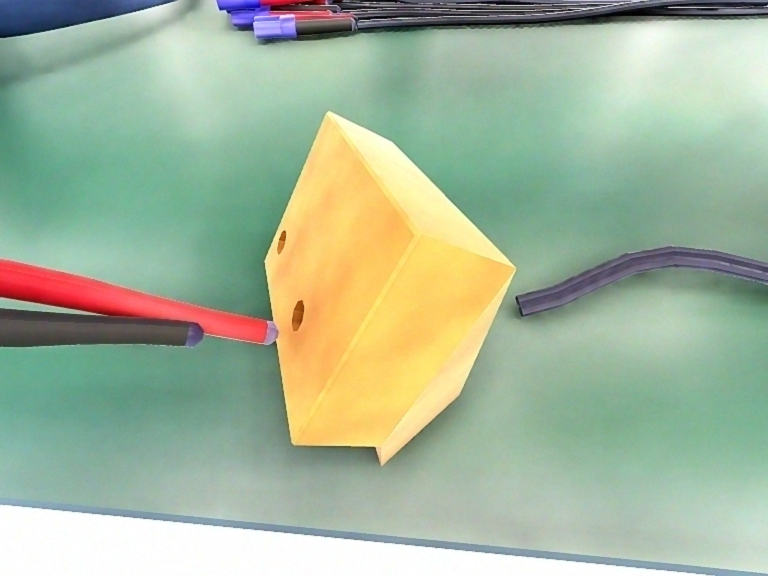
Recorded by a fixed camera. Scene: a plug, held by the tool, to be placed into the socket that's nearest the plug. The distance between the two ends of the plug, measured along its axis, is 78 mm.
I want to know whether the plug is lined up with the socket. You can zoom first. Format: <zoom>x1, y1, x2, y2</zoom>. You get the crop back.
<zoom>140, 270, 330, 460</zoom>
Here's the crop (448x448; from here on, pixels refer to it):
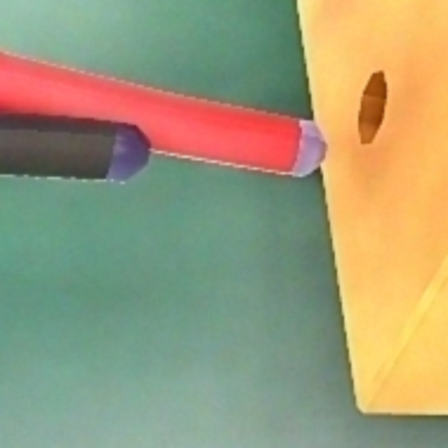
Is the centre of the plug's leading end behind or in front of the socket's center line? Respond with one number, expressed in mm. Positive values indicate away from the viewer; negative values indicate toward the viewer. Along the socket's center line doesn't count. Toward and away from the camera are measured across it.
-1
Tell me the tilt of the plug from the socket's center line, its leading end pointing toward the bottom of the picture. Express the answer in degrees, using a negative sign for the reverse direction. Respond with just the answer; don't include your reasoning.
-1
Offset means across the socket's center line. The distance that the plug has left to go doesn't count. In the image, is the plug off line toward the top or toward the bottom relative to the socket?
Toward the bottom
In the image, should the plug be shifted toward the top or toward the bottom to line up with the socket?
Toward the top
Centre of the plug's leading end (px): (324, 151)
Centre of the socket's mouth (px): (372, 107)
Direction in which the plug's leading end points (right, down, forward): [0.84, 0.19, 0.51]
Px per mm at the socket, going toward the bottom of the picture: 10.4
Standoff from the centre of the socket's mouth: 4 mm
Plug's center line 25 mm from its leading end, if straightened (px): (22, 102)
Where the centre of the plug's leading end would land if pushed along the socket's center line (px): (365, 157)
